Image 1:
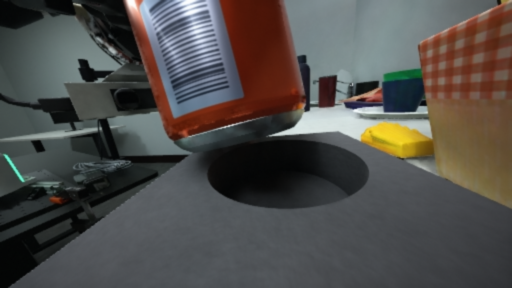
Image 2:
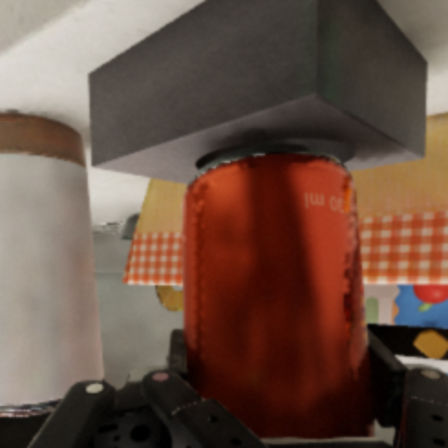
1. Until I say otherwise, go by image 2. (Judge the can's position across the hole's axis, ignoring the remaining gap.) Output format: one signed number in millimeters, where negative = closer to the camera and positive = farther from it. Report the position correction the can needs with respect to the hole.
18.3
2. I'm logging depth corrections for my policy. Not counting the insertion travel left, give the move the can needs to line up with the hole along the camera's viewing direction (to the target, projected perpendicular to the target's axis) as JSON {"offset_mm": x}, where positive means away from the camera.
{"offset_mm": 18.3}
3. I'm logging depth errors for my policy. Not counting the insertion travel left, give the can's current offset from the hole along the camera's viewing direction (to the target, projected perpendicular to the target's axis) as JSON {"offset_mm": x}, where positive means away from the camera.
{"offset_mm": -18.3}
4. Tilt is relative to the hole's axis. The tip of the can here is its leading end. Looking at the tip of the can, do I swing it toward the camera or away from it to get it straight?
Toward
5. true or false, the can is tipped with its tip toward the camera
false
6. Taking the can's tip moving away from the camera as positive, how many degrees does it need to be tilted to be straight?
-13°
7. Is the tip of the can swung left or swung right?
It's swung left.
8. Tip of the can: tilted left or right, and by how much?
Left by 2°
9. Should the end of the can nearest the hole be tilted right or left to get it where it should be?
right
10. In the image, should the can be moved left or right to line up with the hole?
Right
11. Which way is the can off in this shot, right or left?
It's off to the left.
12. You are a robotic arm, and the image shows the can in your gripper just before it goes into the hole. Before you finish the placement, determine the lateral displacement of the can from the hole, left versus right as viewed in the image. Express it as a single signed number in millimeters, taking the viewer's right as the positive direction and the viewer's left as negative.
-3.6 mm
